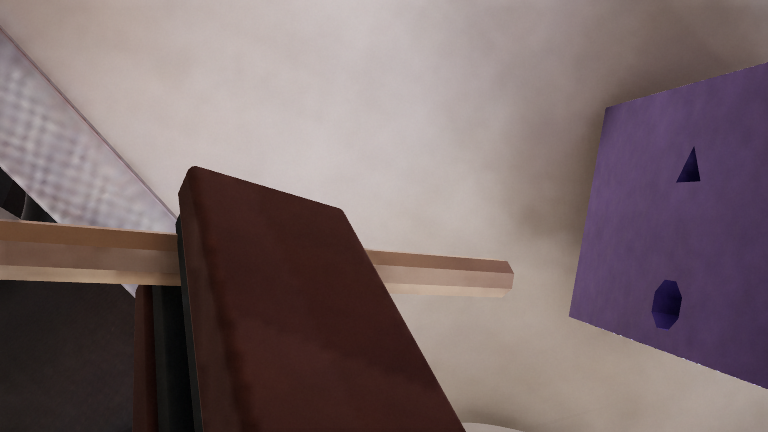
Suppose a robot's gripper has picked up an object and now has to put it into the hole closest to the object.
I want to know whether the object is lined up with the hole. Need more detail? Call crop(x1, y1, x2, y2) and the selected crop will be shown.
crop(350, 32, 750, 432)
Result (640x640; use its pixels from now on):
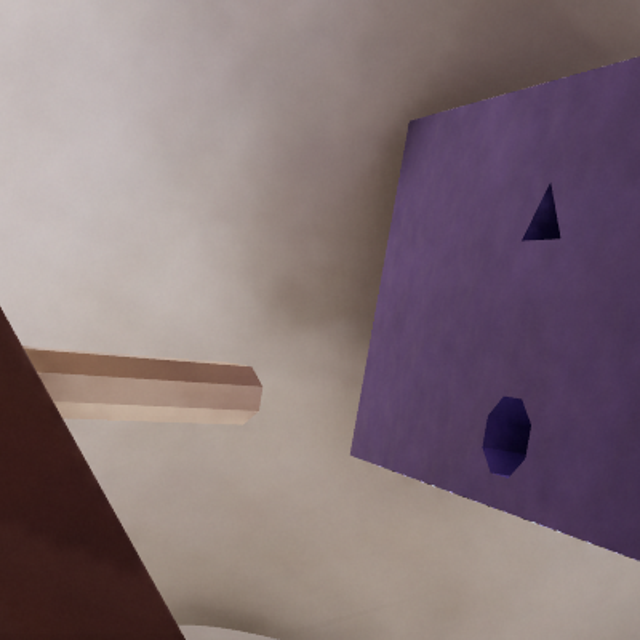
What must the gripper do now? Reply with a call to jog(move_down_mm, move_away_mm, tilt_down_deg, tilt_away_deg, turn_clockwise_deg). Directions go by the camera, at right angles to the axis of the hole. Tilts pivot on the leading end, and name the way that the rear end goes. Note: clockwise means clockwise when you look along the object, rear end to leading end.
jog(-0.4, -6.8, -4, 32, 0)
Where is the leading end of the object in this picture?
(238, 393)
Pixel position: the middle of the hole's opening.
(506, 436)
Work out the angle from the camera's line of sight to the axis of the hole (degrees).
58.5°
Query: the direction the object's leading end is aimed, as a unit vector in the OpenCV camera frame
[0.74, 0.09, 0.67]
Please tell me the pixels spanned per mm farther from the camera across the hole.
5.3
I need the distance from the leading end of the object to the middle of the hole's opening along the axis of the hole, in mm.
27.6 mm
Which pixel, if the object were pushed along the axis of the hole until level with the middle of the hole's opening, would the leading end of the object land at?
(471, 434)
